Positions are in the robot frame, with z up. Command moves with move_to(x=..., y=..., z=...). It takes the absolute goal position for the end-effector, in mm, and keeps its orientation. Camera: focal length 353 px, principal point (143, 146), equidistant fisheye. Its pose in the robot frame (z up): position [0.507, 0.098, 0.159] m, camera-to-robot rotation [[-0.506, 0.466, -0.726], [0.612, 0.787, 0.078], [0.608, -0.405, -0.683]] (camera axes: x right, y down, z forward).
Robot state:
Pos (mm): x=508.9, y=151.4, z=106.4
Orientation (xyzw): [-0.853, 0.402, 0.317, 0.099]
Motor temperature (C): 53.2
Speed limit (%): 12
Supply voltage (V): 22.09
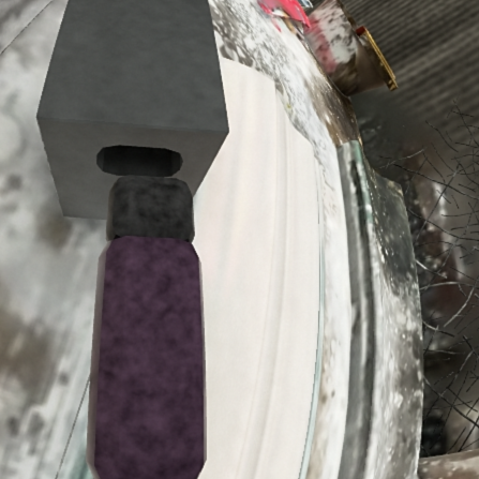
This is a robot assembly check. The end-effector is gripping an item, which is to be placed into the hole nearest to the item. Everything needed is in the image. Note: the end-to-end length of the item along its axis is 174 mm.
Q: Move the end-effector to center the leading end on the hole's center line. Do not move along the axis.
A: move_to(x=507.4, y=153.3, z=98.6)
